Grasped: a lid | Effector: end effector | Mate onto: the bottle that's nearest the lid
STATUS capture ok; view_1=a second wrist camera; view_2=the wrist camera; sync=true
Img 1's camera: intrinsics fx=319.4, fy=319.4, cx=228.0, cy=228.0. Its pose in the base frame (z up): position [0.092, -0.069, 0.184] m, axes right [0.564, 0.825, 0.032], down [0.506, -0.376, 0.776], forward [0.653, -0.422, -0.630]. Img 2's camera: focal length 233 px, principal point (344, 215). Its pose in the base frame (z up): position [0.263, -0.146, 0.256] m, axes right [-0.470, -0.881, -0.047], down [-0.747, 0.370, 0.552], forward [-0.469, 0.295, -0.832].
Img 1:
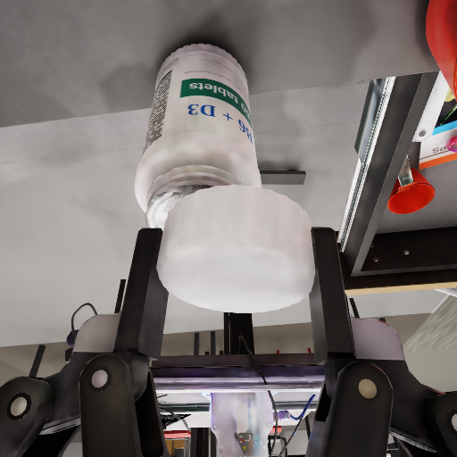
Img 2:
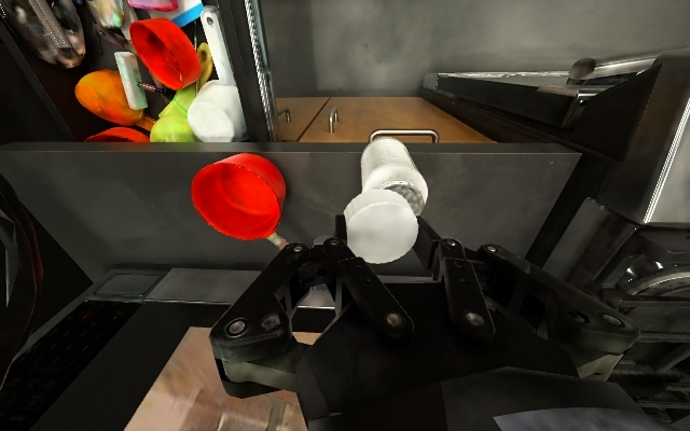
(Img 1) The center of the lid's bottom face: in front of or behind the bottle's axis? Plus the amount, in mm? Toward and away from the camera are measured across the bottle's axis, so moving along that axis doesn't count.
in front, 7.3 mm
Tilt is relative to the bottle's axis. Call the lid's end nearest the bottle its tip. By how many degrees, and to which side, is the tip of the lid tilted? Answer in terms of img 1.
5.4° to the right
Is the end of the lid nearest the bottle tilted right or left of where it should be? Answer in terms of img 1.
right
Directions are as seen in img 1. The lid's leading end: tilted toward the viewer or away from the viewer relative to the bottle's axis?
toward
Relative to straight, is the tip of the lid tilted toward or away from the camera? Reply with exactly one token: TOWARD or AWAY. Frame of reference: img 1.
TOWARD
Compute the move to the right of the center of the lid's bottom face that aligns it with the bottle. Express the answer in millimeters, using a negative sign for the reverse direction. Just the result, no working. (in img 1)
-14.7
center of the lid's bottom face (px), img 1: (238, 234)
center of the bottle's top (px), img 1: (198, 223)
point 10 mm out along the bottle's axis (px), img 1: (197, 243)
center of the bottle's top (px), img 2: (396, 206)
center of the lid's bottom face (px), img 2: (376, 220)
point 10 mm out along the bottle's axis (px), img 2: (398, 213)
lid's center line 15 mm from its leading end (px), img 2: (380, 232)
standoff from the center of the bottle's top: 11.8 mm
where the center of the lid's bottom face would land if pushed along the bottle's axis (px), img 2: (375, 212)
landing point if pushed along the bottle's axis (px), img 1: (236, 210)
